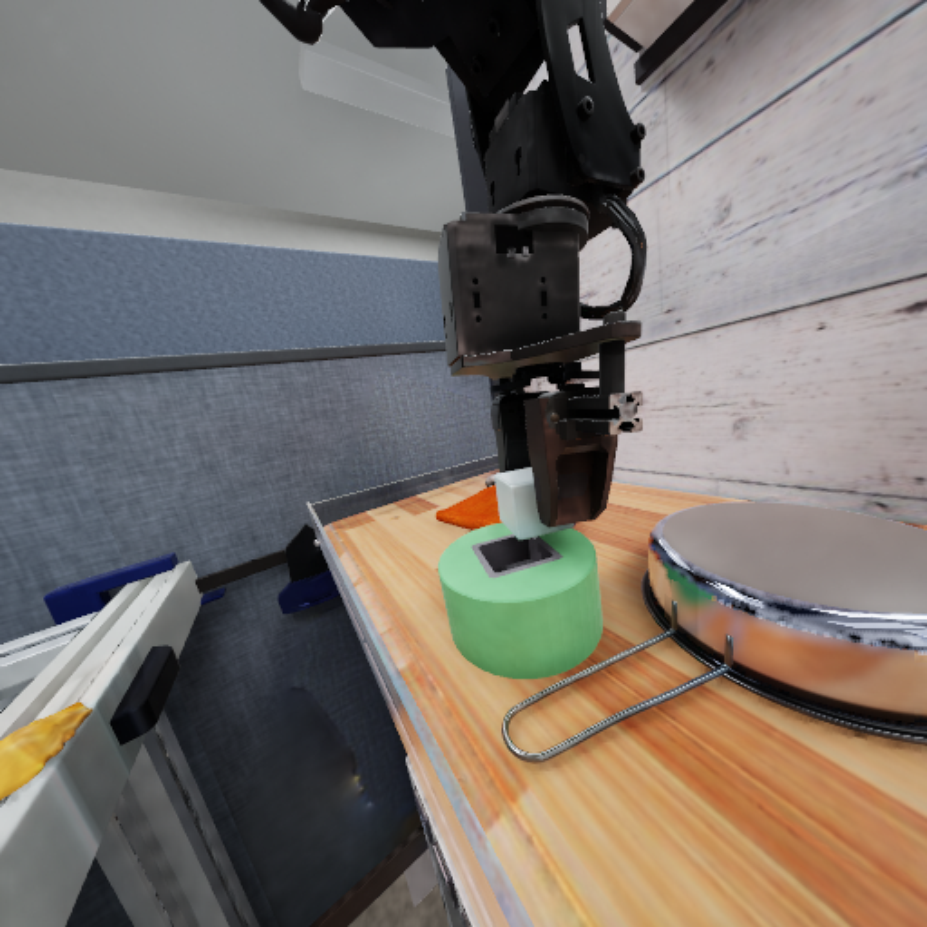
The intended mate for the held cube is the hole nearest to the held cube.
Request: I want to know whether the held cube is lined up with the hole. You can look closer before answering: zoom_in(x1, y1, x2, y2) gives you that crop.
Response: zoom_in(420, 370, 660, 610)
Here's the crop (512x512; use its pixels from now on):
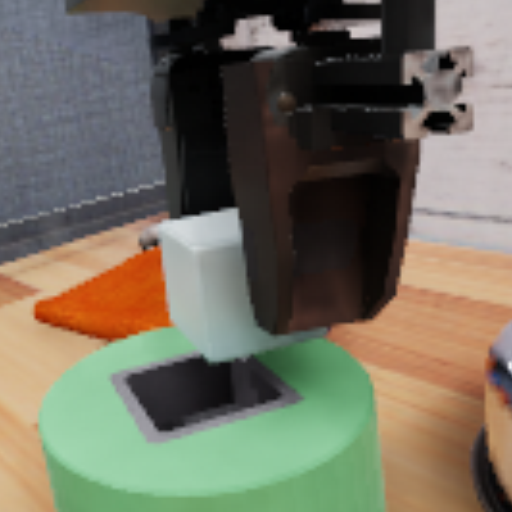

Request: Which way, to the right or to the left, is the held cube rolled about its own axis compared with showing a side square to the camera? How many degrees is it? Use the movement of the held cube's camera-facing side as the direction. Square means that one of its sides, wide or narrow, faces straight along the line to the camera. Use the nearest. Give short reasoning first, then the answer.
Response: Across its lower end, its midline runs from [187, 343] to [298, 317]
Square to the camera, that would run from [184, 334] to [305, 325]
So it's rolled about 22° to the right
=> right, 22°

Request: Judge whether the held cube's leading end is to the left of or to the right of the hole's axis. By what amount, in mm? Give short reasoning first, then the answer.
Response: Lower end at [243, 329], hole at [197, 386]
Gap along the axis ≈ 10.6 mm
Pushed straight in, it lands at [250, 376]
Its miss has a component of 53.2 px to the right
Scale that way ≈ 4.8 px/mm
Offset = 53.2 / 4.8 = 11.1 mm
=> right, 11.1 mm

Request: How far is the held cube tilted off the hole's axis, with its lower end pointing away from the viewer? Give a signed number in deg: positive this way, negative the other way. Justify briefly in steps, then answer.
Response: If it were straight, the held cube would be seen about 66° from end-on
It's seen about 66° from end-on
Its tail end leans 66 - 66 = 0°
=> 0
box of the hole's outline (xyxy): [122, 347, 285, 434]
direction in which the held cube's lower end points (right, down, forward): [0.16, 0.97, 0.19]
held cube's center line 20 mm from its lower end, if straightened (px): [231, 238]
